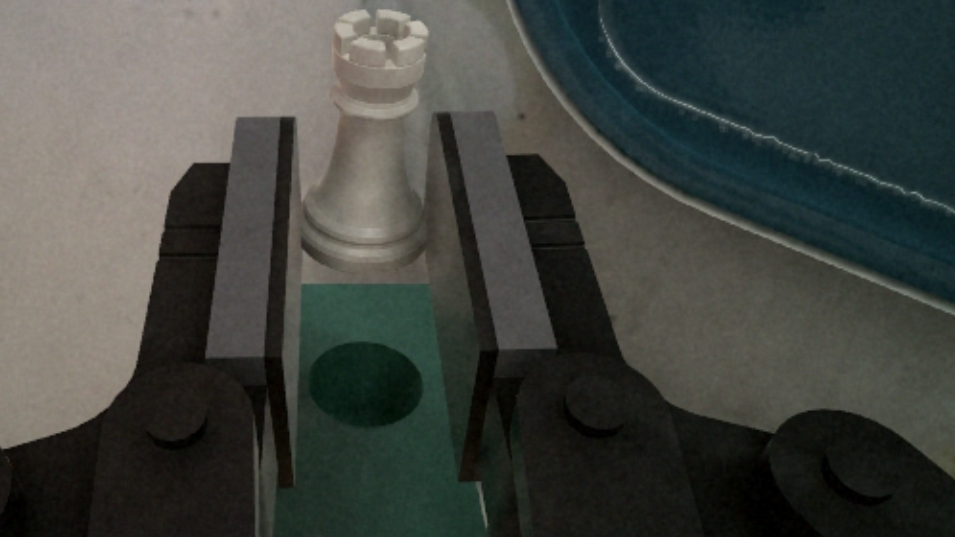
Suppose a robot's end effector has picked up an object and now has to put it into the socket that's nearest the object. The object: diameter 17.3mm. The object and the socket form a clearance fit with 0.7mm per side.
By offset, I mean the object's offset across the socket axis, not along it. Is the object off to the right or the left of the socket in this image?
The left

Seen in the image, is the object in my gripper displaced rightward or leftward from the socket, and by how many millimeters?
Leftward, 2.6 mm

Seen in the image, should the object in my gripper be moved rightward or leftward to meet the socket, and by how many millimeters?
Rightward, 2.6 mm

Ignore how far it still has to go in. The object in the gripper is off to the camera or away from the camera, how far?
To the camera, 7.3 mm.
